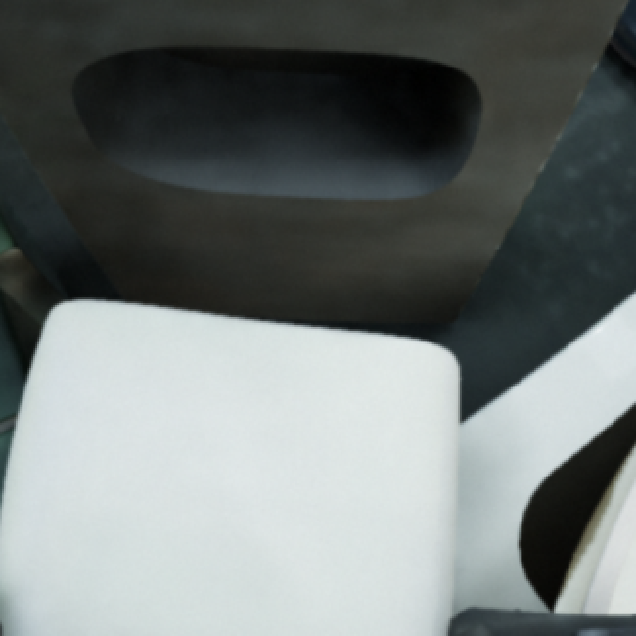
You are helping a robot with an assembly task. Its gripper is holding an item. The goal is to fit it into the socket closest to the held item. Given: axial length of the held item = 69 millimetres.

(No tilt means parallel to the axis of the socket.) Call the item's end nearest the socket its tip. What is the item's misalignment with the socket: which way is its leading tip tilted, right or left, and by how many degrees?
Right, 4 degrees

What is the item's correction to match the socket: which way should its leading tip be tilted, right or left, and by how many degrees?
Left, 4 degrees

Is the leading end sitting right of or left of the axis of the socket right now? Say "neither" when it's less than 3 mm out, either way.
neither

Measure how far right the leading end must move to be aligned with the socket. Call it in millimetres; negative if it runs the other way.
0.4

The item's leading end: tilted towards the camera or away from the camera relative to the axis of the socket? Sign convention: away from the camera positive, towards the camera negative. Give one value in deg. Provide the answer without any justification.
0

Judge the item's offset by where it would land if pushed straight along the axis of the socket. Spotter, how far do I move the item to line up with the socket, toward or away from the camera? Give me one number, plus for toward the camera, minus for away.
+5.9 mm

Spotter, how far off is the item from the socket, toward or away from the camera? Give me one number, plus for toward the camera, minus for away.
-5.9 mm

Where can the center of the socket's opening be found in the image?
[273, 134]

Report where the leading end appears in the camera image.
[252, 352]

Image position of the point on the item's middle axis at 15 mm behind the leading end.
[233, 492]

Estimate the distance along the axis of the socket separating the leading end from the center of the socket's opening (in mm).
23.6

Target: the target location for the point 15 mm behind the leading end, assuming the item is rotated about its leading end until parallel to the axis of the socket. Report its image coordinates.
[244, 493]

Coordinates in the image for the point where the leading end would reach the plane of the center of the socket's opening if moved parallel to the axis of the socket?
[267, 159]

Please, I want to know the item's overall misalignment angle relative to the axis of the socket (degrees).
4
